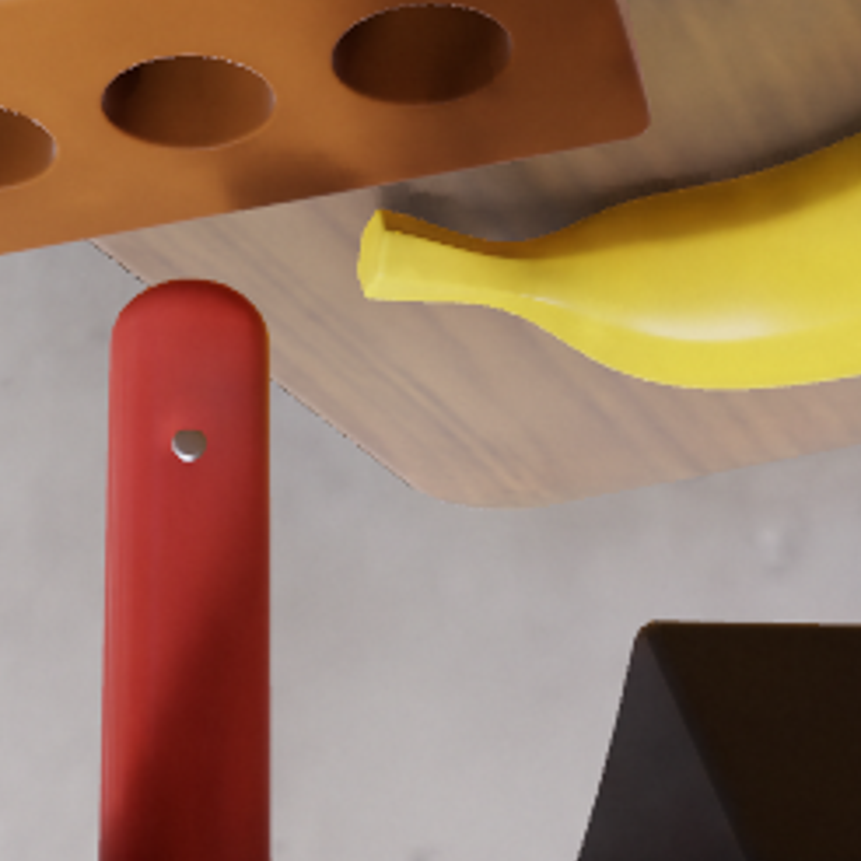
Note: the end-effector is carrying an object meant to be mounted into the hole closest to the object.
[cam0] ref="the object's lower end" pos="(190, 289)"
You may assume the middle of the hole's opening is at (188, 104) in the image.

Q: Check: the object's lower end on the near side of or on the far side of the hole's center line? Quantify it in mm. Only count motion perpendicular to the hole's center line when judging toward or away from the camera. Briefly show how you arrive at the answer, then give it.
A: Leading end at (190, 289), hole at (188, 104)
Gap along the axis ≈ 23.1 mm
Pushed straight in, it lands at (188, 104)
Its miss has a component of 0.0 px to the far side
Scale that way ≈ 4.65 px/mm
Offset = 0.0 / 4.65 = 0.0 mm
So: 0.0 mm
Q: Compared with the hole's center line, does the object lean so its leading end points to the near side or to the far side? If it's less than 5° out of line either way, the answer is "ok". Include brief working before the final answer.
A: Leading end at (190, 289)
30 mm back along its center line: (187, 589)
If it were straight, that would be at (193, 584)
The difference has a component of 6.0 px to the far side
At about 3.3 px/mm, that's 6.0 / 3.3 = 1.8 mm
Its rear end leans asin(1.8 / 30) = 3° that way, so its leading end points to the near side
So: ok
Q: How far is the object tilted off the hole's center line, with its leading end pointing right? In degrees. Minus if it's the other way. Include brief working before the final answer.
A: Leading end at (190, 289)
30 mm back along its center line: (187, 589)
If it were straight, that would be at (193, 584)
The difference has a component of 6.6 px left
At about 10.52 px/mm, that's 6.6 / 10.52 = 0.6 mm
Its rear end leans asin(0.6 / 30) = 1° that way, so its leading end points right
So: 1
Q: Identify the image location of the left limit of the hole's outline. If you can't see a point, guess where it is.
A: (102, 105)
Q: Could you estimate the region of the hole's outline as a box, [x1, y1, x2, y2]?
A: [102, 56, 274, 149]
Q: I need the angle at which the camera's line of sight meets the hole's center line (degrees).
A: 58°
